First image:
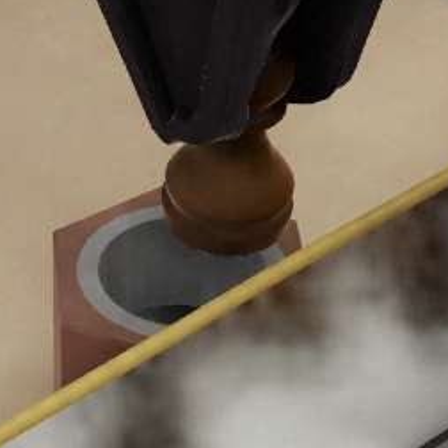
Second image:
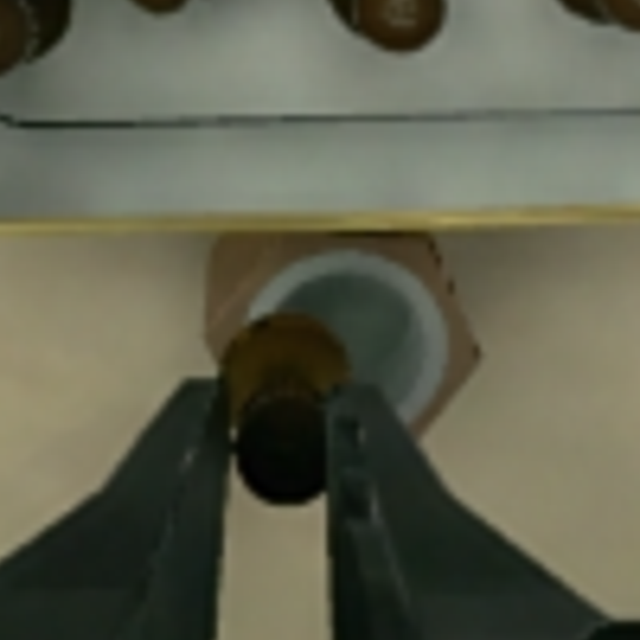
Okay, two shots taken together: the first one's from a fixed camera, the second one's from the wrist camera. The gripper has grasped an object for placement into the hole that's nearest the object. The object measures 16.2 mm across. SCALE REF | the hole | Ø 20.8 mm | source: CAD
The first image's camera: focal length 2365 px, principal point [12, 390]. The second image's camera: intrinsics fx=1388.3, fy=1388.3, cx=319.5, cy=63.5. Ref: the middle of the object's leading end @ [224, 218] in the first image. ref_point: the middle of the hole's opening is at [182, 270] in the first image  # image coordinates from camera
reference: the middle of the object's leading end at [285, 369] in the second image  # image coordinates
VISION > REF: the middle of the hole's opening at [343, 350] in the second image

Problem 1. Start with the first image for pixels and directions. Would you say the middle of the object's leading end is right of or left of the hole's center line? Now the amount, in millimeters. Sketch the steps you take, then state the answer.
Leading end at [224, 218], hole at [182, 270]
Gap along the axis ≈ 3.8 mm
Pushed straight in, it lands at [223, 242]
Its miss has a component of 39.6 px right
Scale that way ≈ 8.1 px/mm
Offset = 39.6 / 8.1 = 4.9 mm
Answer: right, 4.9 mm
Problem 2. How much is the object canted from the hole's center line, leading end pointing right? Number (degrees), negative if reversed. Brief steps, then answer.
Leading end at [224, 218]
10 mm back along its center line: [232, 155]
If it were straight, that would be at [228, 153]
The difference has a component of 4.4 px right
At about 8.32 px/mm, that's 4.4 / 8.32 = 0.5 mm
Its rear end leans asin(0.5 / 10) = 3° that way, so its leading end points left
Answer: -3
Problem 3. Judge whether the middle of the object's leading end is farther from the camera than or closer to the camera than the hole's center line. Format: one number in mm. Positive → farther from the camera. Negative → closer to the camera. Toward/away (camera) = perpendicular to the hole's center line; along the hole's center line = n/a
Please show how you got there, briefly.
The first image: leading end at [224, 218], hole at [182, 270]
The second image: leading end at [285, 369], hole at [343, 350]
Let g be the gap along the axis, d the offset away from the first image's camera, and s the offset to the right in the first image
s ≈ 4.9 mm
In the first image it looks 6.5 mm out along the axis: 0.77 g + 0.64 d - 0.01 s = 6.5
In the second image it looks -7.5 mm across the axis (right is positive): -0.79 d - 0.61 s = -7.5
Solving: g = 3.8 mm, d = 5.7 mm
Answer: +5.7
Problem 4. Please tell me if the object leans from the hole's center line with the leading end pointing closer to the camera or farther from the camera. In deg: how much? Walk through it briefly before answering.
If it were straight, the object would be seen about 52° from end-on
It's seen about 49° from end-on
Its rear end leans 52 - 49 = 3° closer to the camera, so its leading end points farther from the camera
Answer: farther, 3°
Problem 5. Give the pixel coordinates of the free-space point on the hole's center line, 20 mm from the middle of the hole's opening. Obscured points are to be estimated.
[187, 138]
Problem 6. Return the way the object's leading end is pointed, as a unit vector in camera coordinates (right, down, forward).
[-0.03, 0.71, 0.71]
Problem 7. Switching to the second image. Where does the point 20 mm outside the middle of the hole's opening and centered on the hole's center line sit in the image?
[355, 423]
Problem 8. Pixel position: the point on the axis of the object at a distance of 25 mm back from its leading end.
[287, 455]
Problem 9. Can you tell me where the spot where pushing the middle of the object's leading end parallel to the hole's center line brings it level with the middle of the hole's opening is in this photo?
[284, 356]
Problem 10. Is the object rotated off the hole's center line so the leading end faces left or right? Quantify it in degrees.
0°
